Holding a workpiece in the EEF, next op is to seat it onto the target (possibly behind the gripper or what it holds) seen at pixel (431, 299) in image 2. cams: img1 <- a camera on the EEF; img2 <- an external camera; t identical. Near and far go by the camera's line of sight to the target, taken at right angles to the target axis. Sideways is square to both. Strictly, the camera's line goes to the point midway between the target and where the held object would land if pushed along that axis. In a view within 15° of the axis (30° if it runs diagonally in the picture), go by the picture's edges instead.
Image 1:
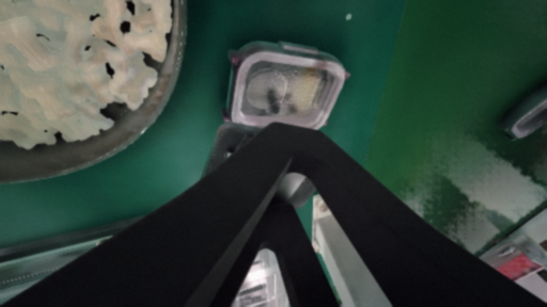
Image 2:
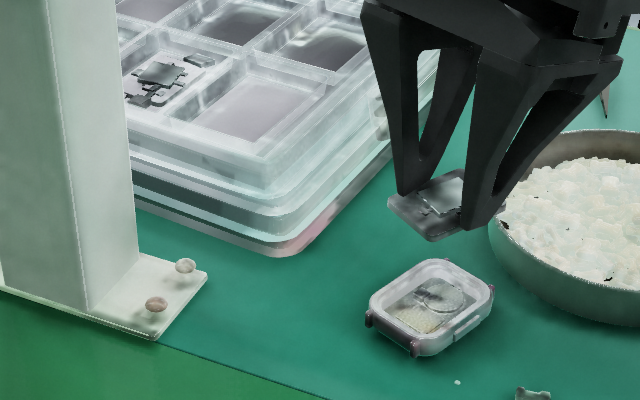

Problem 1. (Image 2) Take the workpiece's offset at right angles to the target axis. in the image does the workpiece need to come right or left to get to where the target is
left
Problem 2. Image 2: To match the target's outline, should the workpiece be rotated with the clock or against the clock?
against
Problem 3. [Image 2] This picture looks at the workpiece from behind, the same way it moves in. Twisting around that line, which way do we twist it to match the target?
Counterclockwise.
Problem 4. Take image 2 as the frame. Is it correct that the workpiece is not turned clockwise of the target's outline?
No
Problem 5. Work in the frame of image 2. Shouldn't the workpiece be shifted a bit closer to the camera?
Yes
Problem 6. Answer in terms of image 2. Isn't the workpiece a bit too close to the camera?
No
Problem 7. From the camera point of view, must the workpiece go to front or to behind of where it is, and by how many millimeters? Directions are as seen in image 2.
To front, 16.9 mm
